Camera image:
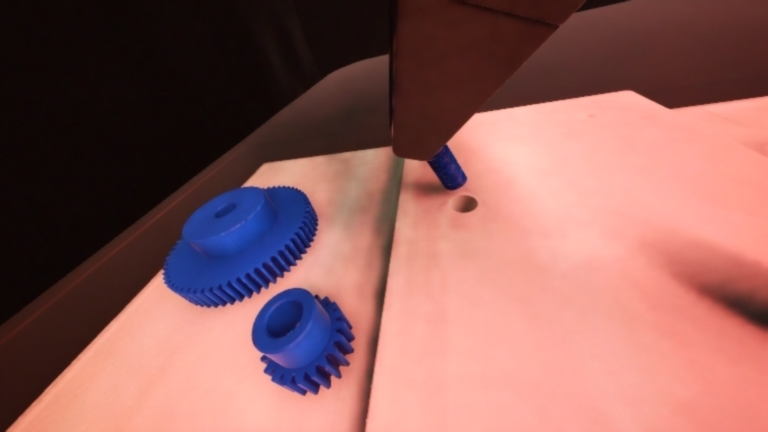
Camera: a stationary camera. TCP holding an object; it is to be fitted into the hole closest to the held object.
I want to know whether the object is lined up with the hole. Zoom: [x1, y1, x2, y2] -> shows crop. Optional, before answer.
[410, 110, 530, 230]
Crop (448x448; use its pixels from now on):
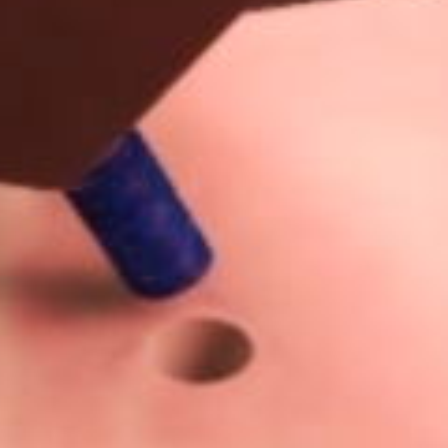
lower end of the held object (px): (171, 270)
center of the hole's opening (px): (198, 348)
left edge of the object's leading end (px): (130, 285)
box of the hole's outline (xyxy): [147, 317, 250, 381]
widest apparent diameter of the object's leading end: 91 px
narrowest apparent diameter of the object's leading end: 52 px
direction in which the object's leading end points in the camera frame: [0.60, 0.60, 0.53]
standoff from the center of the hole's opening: 3.6 mm
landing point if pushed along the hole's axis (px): (171, 301)
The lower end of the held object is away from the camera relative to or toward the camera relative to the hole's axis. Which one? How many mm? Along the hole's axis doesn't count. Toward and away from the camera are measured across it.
7.0 mm away
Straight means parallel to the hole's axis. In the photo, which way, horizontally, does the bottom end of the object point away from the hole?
Right
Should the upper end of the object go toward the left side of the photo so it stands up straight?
No
